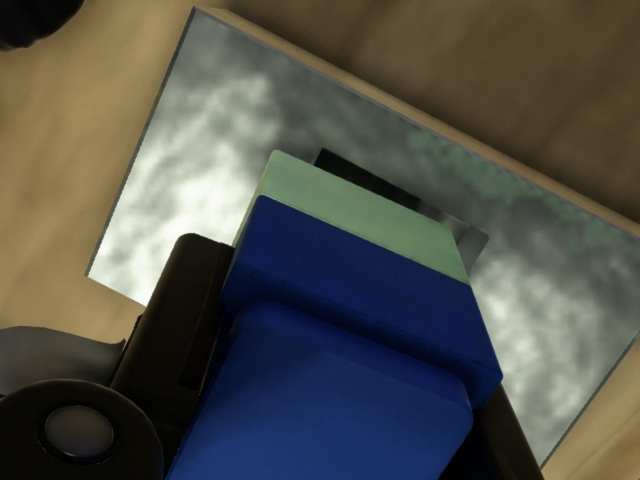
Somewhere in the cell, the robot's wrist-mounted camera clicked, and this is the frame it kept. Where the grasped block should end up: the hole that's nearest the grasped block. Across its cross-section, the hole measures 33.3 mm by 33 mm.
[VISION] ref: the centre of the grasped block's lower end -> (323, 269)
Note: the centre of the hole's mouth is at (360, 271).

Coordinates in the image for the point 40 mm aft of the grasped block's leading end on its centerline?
(318, 425)

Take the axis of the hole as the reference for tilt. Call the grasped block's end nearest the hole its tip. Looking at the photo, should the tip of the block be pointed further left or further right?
It should be pointed further right.

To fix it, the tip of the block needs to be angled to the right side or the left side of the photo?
It needs to be angled to the right side.

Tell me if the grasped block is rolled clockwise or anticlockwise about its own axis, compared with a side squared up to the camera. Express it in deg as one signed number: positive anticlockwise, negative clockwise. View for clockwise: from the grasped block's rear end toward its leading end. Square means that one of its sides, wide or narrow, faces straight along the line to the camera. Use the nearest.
-22.8

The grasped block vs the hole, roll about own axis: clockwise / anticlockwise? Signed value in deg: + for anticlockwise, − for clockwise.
1.5

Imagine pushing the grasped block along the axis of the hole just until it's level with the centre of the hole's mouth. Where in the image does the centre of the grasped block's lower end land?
(328, 256)

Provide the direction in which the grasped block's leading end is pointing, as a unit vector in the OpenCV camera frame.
[0.02, -0.40, 0.91]

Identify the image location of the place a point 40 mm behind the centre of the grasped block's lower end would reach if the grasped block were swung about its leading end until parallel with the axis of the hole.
(282, 386)

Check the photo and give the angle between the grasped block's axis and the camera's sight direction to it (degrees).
26.3°

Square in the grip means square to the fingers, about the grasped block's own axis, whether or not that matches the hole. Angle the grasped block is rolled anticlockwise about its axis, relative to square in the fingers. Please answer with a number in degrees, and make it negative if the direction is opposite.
-0.8

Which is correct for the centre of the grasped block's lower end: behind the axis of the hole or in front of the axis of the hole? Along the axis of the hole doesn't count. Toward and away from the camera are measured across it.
In front

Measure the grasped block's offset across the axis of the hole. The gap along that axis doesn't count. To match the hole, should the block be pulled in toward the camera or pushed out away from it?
Pushed out

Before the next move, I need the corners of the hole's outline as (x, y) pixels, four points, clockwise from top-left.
(319, 145), (491, 235), (398, 386), (239, 305)

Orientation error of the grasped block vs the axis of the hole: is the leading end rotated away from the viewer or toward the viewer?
Toward
